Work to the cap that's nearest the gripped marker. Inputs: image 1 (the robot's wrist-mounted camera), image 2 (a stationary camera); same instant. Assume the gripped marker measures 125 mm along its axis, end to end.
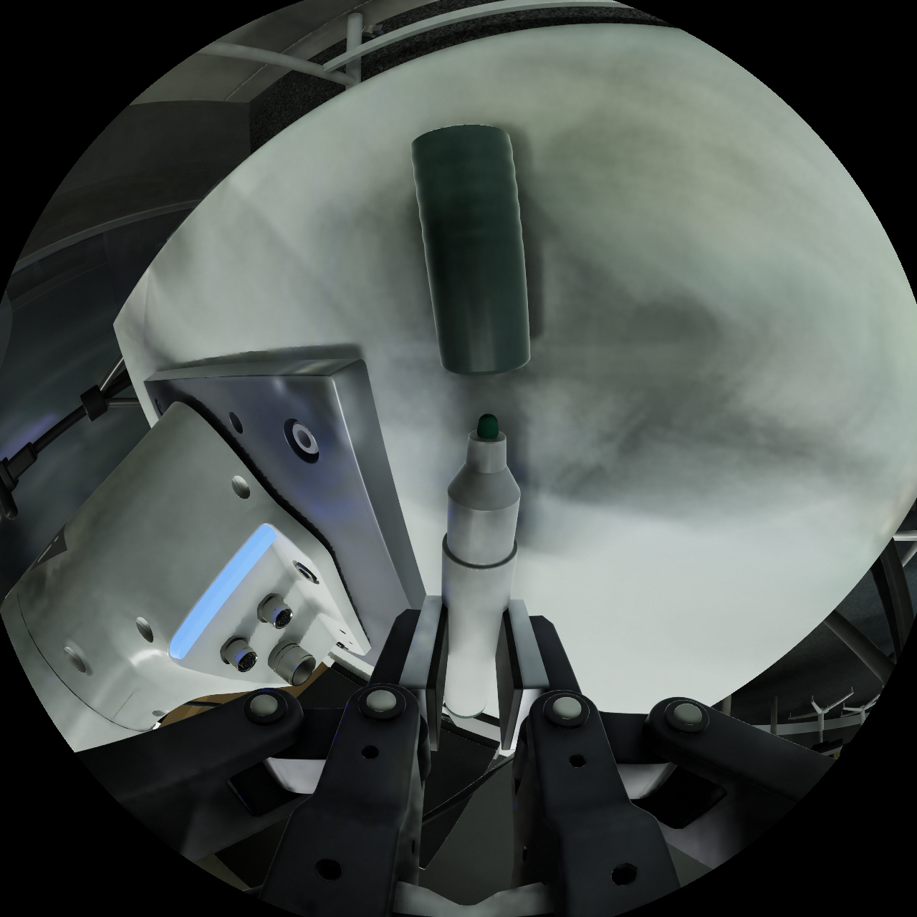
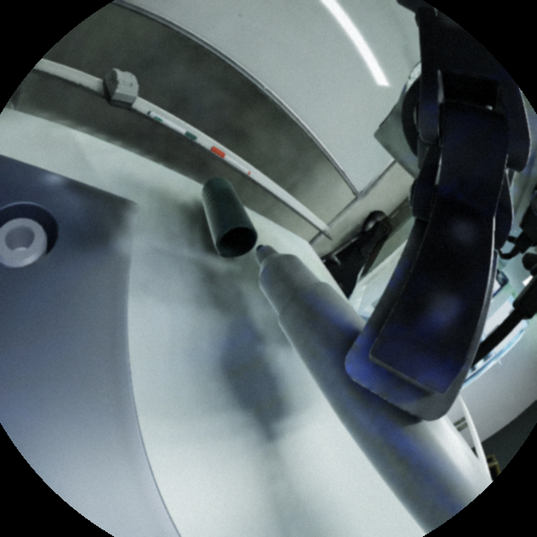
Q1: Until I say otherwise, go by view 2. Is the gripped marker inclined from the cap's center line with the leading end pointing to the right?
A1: no

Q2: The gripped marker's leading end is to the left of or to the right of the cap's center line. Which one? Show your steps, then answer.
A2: Leading end at (259, 247), cap at (237, 242)
Gap along the axis ≈ 8.2 mm
Pushed straight in, it lands at (252, 233)
Its miss has a component of 17.2 px to the right
Scale that way ≈ 2.59 px/mm
Offset = 17.2 / 2.59 = 6.6 mm
Final answer: right

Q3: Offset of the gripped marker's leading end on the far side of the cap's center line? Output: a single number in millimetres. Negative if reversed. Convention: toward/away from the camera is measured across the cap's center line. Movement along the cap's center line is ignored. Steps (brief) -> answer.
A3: View 2: leading end at (259, 247), cap at (237, 242)
View 1: leading end at (488, 414), cap at (485, 360)
Let g be the gap along the axis, d the offset away from view 2's camera, and s the offset to the right in view 2
s ≈ 6.7 mm
In view 2 it looks 4.6 mm out along the axis: 0.71 g + 0.7 d - 0.04 s = 4.6
In view 1 it looks 9.9 mm out along the axis: 0.95 g - 0.06 d + 0.3 s = 9.9
Solving: g = 8.2 mm, d = -1.4 mm
Final answer: -1.4

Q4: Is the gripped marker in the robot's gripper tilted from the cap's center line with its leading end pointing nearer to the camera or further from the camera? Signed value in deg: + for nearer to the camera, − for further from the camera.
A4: -9
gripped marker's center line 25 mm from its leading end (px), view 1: (481, 524)
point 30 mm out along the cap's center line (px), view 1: (494, 483)
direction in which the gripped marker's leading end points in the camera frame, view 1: [0.02, -0.90, -0.44]
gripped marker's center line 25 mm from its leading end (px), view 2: (296, 293)
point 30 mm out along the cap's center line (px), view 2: (264, 307)
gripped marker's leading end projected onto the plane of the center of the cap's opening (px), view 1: (485, 372)

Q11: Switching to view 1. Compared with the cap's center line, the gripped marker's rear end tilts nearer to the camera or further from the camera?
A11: nearer

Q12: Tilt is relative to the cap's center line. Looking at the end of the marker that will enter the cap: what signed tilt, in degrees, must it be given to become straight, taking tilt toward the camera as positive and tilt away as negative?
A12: 9°
